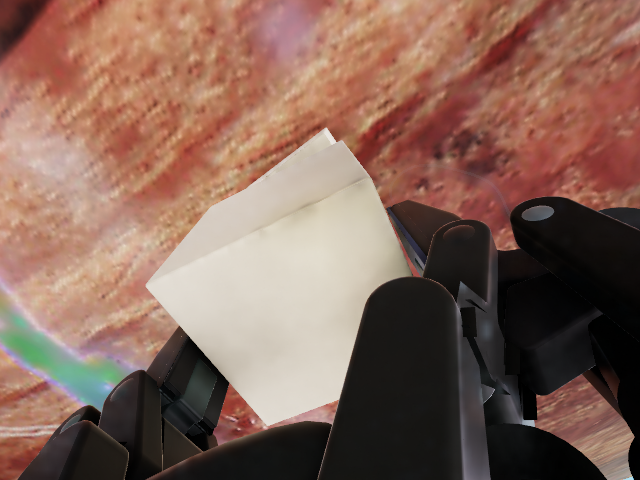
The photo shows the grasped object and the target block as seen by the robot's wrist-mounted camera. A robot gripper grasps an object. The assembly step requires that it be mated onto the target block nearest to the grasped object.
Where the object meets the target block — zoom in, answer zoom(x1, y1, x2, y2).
zoom(110, 0, 480, 370)
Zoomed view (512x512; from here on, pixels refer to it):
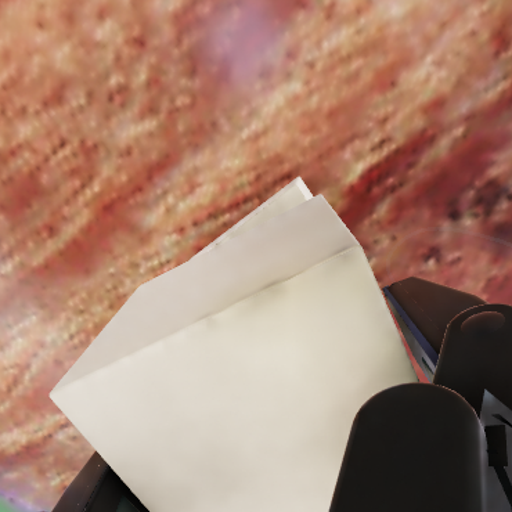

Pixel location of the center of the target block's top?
[276, 316]

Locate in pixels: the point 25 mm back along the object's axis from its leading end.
[273, 364]

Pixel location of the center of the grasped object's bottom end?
[273, 325]

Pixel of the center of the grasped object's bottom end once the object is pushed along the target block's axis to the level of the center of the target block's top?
[275, 316]

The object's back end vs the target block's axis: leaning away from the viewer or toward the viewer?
Away

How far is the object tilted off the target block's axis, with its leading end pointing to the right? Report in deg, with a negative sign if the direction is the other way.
-4

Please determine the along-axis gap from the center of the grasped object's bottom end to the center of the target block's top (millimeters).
8 mm

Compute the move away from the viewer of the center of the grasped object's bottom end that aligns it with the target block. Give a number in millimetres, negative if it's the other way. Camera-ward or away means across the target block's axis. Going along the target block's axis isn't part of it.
0

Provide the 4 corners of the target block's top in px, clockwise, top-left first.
[147, 295], [296, 181], [402, 337], [260, 424]

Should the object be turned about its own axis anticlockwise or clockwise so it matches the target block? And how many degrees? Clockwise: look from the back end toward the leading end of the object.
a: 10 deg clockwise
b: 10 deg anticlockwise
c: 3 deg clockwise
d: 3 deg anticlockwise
b

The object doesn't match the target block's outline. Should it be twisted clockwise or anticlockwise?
anticlockwise

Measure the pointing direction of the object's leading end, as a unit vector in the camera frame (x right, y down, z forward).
[-0.03, -0.42, 0.91]

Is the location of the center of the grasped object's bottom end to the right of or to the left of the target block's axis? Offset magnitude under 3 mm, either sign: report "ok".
ok
